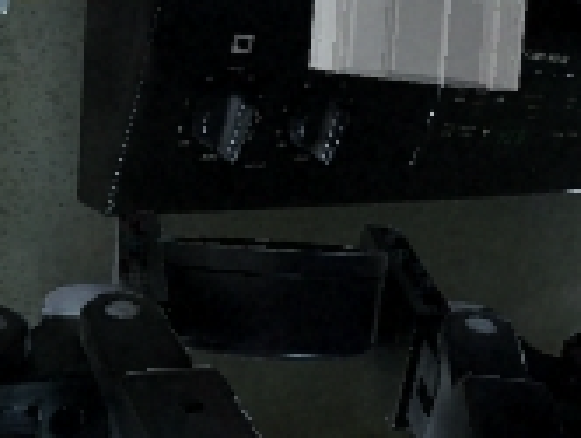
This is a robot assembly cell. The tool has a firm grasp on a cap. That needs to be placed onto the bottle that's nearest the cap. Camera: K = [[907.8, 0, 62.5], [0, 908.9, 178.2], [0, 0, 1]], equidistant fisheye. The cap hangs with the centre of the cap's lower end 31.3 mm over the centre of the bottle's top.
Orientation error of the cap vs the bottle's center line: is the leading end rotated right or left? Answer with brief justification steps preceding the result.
Leading end at (270, 243)
10 mm back along its center line: (266, 300)
If it were straight, that would be at (264, 298)
The difference has a component of 3.3 px right
At about 5.61 px/mm, that's 3.3 / 5.61 = 0.6 mm
Its back end leans asin(0.6 / 10) = 3° that way, so its leading end points left
Answer: left

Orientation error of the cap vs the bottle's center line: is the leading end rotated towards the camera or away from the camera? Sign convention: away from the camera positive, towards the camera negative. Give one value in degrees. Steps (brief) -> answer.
Leading end at (270, 243)
10 mm back along its center line: (266, 300)
If it were straight, that would be at (264, 298)
The difference has a component of 3.2 px towards the camera
At about 1.7 px/mm, that's 3.2 / 1.7 = 1.9 mm
Its back end leans asin(1.9 / 10) = 11° that way, so its leading end points away from the camera
Answer: 11
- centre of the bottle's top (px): (414, 77)
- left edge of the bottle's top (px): (309, 66)
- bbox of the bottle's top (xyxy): [310, 65, 517, 90]
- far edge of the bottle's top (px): (407, 72)
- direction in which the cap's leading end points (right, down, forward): [0.06, -1.00, 0.01]
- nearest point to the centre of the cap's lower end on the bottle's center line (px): (392, 260)
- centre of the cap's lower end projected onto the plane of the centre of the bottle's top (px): (287, 63)
